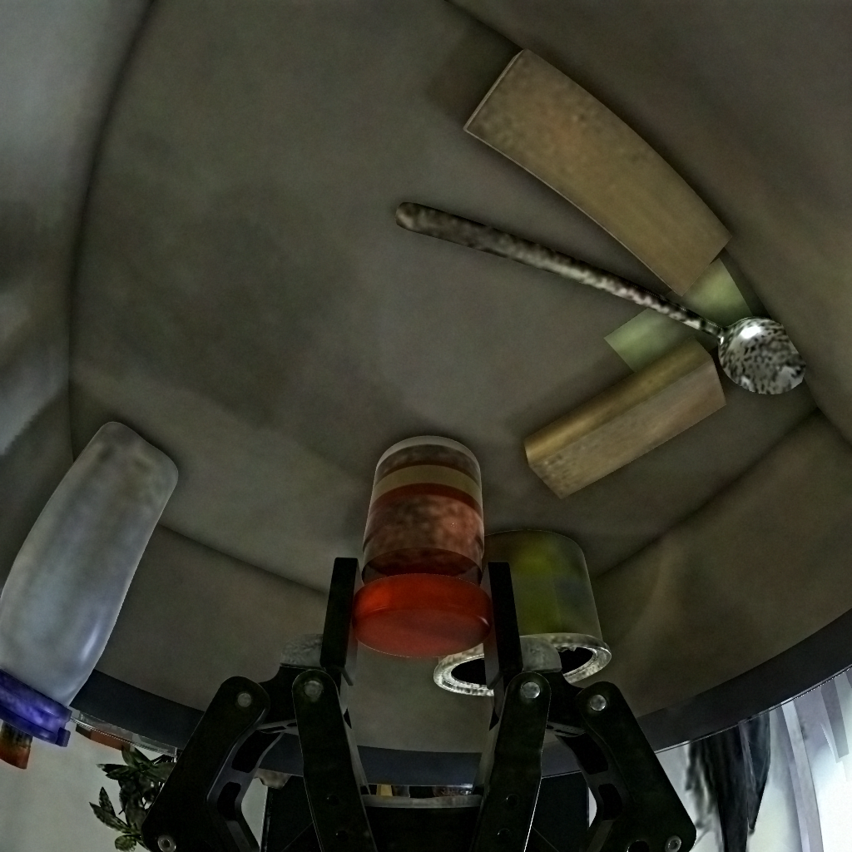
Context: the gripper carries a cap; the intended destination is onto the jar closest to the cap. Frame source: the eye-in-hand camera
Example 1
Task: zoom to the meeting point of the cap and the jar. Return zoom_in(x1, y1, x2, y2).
zoom_in(290, 500, 550, 760)
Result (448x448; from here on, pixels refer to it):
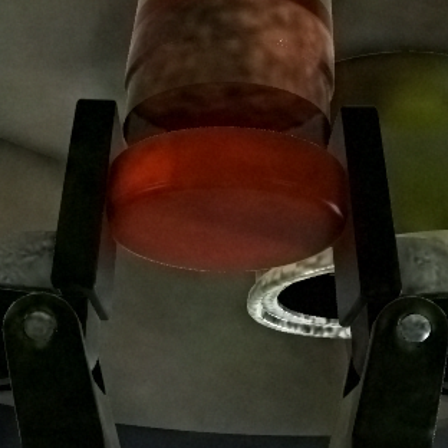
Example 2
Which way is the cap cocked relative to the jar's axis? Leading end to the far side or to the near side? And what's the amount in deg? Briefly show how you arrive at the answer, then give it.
Leading end at [226, 184]
10 mm back along its center line: [225, 233]
If it were straight, that would be at [225, 234]
The difference has a component of 0.4 px to the near side
At about 1.99 px/mm, that's 0.4 / 1.99 = 0.2 mm
Its tail end leans asin(0.2 / 10) = 1° that way, so its leading end points to the far side
So: 1° to the far side
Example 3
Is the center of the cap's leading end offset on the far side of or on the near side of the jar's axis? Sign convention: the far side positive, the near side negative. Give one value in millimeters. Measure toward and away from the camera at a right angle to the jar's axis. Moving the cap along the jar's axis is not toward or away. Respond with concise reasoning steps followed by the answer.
Leading end at [226, 184], jar at [226, 137]
Gap along the axis ≈ 10.2 mm
Pushed straight on, it lands at [227, 136]
Its miss has a component of 1.3 px to the near side
Scale that way ≈ 2.49 px/mm
Offset = 1.3 / 2.49 = 0.5 mm
So: -0.5
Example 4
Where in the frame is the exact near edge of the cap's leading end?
[227, 124]
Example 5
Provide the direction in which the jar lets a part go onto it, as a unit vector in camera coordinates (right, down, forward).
[0.01, -0.65, 0.76]
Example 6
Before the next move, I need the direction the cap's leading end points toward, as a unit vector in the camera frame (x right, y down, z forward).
[0.01, -0.63, 0.77]
